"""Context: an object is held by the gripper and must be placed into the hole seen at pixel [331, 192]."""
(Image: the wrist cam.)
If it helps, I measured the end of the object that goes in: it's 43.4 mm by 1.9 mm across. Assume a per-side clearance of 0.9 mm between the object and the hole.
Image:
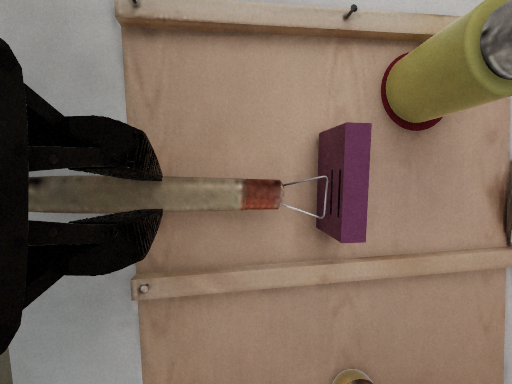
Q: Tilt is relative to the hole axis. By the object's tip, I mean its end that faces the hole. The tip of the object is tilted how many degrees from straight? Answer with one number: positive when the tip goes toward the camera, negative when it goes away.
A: -12°
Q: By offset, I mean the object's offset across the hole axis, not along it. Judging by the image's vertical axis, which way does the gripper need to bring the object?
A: Up
